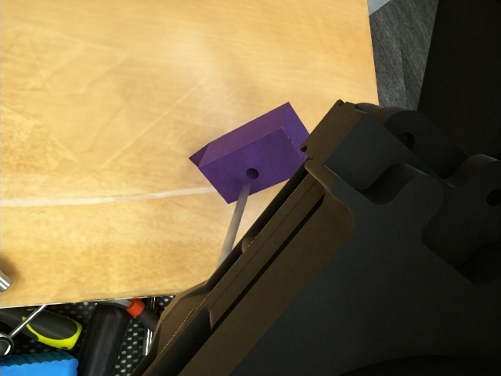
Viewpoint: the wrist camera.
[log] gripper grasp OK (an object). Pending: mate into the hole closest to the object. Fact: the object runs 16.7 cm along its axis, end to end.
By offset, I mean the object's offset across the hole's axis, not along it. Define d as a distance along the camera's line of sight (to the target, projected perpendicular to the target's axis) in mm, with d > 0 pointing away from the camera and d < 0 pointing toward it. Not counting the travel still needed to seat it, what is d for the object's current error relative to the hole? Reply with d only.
6.8
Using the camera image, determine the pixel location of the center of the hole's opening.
(252, 173)
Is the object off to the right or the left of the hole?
It's off to the left.
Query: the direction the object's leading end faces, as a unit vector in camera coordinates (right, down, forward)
[0.18, -0.60, 0.78]
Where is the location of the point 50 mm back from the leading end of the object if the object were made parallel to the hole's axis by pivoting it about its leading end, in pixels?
(226, 250)
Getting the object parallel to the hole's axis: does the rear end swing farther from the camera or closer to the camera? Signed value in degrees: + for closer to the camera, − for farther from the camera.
-1
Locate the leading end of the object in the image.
(247, 185)
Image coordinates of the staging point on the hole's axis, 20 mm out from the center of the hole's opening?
(245, 196)
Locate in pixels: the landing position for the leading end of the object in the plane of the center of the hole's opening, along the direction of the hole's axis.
(248, 182)
